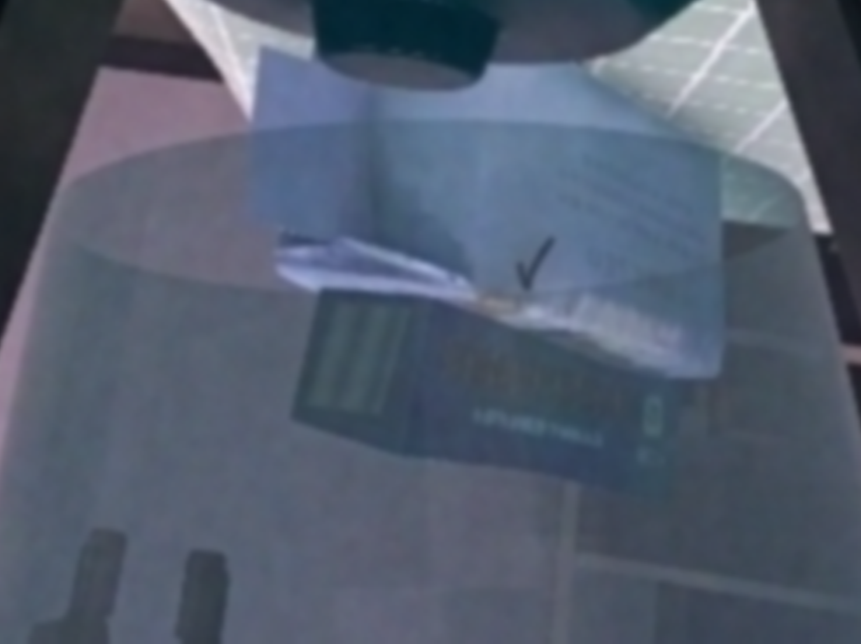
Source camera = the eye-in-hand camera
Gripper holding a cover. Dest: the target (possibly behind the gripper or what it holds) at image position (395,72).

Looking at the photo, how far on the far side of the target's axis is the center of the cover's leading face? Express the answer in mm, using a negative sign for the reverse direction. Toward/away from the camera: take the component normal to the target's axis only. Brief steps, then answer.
Leading end at (425, 223), target at (395, 72)
Gap along the axis ≈ 7.2 mm
Pushed straight on, it lands at (439, 111)
Its miss has a component of 31.4 px further from the camera
Scale that way ≈ 3.36 px/mm
Offset = 31.4 / 3.36 = 9.3 mm
So: +9.3
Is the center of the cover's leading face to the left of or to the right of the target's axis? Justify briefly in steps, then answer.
Leading end at (425, 223), target at (395, 72)
Gap along the axis ≈ 7.2 mm
Pushed straight on, it lands at (439, 111)
Its miss has a component of 48.4 px to the right
Scale that way ≈ 15.74 px/mm
Offset = 48.4 / 15.74 = 3.1 mm
So: Right
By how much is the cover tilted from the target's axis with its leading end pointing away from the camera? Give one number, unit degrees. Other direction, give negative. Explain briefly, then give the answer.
If it were straight, the cover would be seen about 82° from end-on
It's seen about 78° from end-on
Its rear end leans 82 - 78 = 4° nearer to the camera, so its leading end points further from the camera
So: +4
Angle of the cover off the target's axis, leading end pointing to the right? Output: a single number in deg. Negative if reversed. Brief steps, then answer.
Leading end at (425, 223)
20 mm back along its center line: (432, 579)
If it were straight, that would be at (380, 575)
The difference has a component of 51.3 px to the right
At about 17.18 px/mm, that's 51.3 / 17.18 = 3.0 mm
Its rear end leans asin(3.0 / 20) = 9° that way, so its leading end points to the left
So: -9
